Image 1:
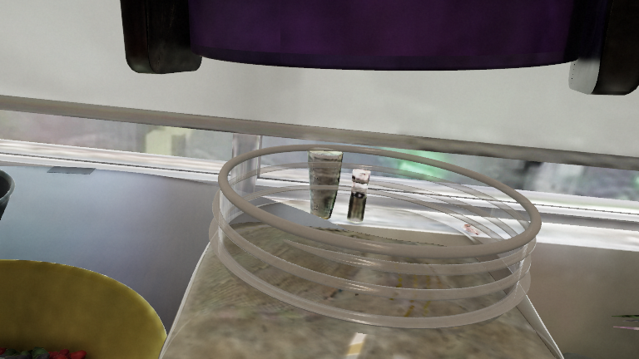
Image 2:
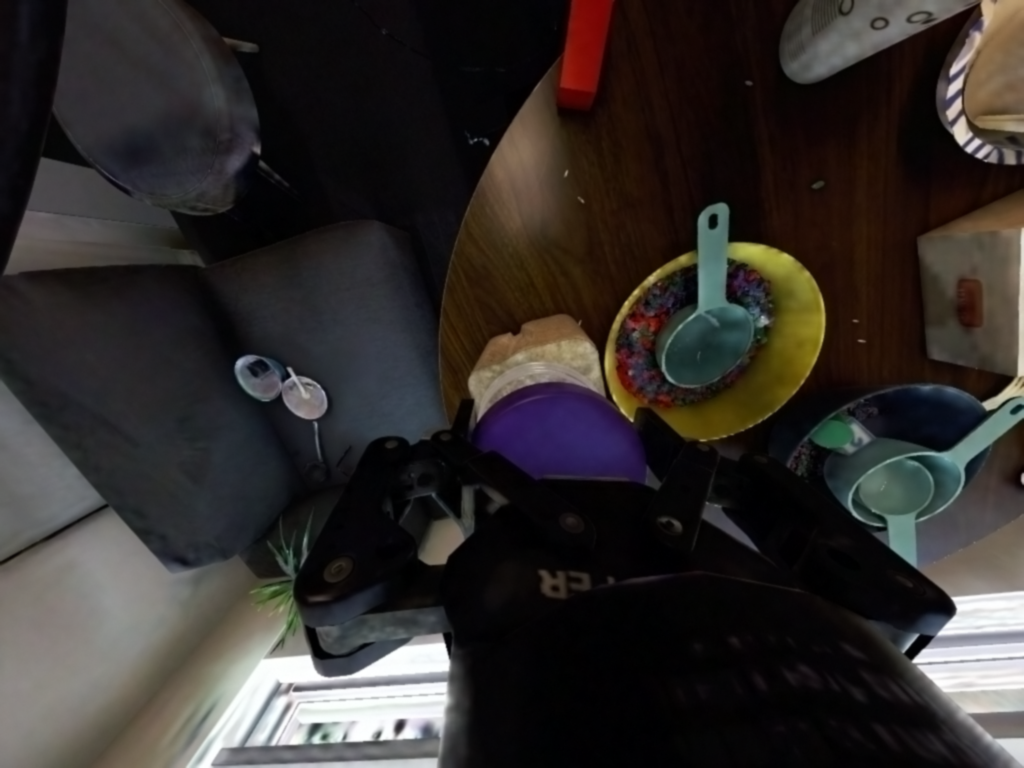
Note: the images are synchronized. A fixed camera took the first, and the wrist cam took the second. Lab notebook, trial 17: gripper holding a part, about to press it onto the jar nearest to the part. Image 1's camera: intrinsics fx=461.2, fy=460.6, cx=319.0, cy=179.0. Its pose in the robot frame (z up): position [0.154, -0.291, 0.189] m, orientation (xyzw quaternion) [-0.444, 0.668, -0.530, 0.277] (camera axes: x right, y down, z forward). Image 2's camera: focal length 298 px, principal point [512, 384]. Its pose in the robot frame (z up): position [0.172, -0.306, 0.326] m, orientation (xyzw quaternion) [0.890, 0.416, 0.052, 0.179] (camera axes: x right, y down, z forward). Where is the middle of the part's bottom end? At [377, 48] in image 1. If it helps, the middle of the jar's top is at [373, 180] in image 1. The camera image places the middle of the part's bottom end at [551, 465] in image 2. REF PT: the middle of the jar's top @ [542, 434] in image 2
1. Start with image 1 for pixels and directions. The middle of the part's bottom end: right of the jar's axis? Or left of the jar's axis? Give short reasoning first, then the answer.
Leading end at [377, 48], jar at [373, 180]
Gap along the axis ≈ 35.8 mm
Pushed straight on, it lands at [360, 179]
Its miss has a component of 13.4 px left
Scale that way ≈ 3.56 px/mm
Offset = 13.4 / 3.56 = 3.8 mm
Answer: Left

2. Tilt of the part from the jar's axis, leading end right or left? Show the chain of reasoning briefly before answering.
Leading end at [377, 48]
10 mm back along its center line: [379, 7]
If it were straight, that would be at [383, 7]
The difference has a component of 3.5 px left
At about 3.98 px/mm, that's 3.5 / 3.98 = 0.9 mm
Its back end leans asin(0.9 / 10) = 5° that way, so its leading end points right
Answer: Right

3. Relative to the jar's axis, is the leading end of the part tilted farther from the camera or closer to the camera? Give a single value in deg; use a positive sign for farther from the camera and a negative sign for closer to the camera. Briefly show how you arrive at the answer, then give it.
If it were straight, the part would be seen about 90° from end-on
It's seen about 86° from end-on
Its back end leans 90 - 86 = 4° closer to the camera, so its leading end points farther from the camera
Answer: 4

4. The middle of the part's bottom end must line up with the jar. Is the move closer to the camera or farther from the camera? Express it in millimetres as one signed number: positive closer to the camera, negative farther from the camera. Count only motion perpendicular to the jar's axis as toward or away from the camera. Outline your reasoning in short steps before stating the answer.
Image 1: leading end at [377, 48], jar at [373, 180]
Image 2: leading end at [551, 465], jar at [542, 434]
Let g be the gap along the axis, d the offset away from image 1's camera, and s the offset to the right in image 1
s ≈ -3.8 mm
In image 1 it looks 34.1 mm out along the axis: 0.96 g + 0.27 d = 34.1
In image 2 it looks 17.2 mm out along the axis: 0.51 g + 0.86 d = 17.2
Solving: g = 35.9 mm, d = -1.3 mm
Answer: -1.3
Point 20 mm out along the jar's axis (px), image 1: [383, 110]
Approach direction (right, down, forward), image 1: [-0.10, 0.95, 0.28]
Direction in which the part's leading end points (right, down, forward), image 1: [0.00, 0.94, 0.35]
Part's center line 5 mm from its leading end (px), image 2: [552, 470]
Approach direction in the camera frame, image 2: [0.06, -0.36, 0.93]
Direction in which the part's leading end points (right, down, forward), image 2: [-0.02, -0.28, 0.96]
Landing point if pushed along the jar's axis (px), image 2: [547, 432]

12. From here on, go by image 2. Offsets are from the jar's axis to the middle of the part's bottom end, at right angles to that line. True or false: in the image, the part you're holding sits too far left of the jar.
False

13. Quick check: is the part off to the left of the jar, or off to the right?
It's off to the right.

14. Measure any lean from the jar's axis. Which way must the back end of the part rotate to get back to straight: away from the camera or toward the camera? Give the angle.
Away from the camera, 4°
